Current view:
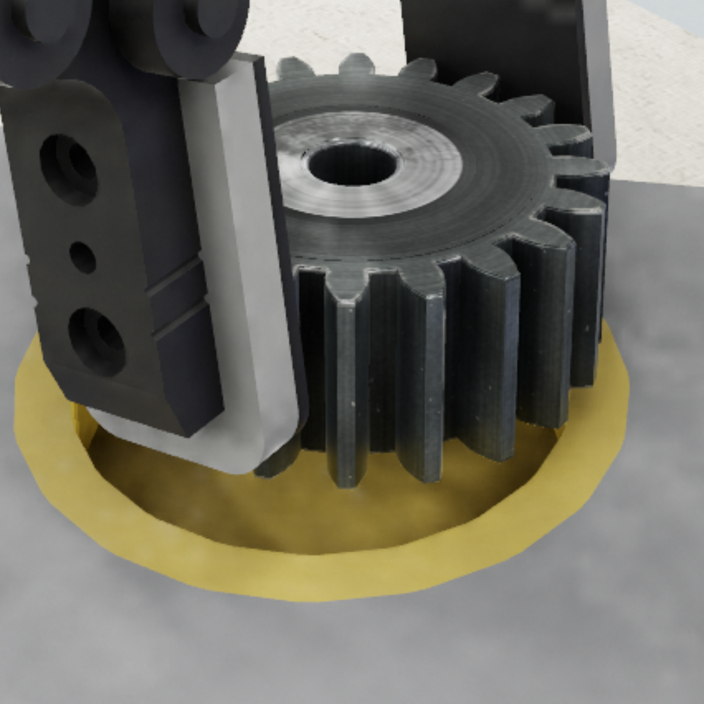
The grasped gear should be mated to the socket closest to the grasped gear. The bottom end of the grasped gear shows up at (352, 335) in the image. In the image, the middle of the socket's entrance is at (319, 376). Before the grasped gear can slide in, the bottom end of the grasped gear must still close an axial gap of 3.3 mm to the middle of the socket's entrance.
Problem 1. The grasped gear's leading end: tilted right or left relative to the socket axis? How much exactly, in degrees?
Left, 1°
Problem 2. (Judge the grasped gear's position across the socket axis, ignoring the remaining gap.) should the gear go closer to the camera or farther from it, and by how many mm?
closer to the camera, 2.4 mm
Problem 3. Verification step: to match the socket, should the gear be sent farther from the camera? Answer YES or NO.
NO
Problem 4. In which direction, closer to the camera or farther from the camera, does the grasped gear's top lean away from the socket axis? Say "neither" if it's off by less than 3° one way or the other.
Farther
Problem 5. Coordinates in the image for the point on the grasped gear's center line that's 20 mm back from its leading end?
(352, 163)
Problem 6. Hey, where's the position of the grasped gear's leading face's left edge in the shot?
(107, 336)
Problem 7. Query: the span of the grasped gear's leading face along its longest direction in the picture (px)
491 px
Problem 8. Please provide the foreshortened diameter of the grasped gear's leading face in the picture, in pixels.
277 px
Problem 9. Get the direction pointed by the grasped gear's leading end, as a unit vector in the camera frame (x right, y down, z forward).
[0.02, 0.92, 0.38]
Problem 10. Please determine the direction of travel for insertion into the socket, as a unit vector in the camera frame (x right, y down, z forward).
[0.04, 0.90, 0.44]
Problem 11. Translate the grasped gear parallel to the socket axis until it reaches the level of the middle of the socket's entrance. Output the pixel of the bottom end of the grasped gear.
(353, 361)
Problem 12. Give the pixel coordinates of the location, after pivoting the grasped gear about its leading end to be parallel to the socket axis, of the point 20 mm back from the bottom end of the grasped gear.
(348, 170)
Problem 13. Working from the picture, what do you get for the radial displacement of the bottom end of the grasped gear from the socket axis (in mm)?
4.2 mm
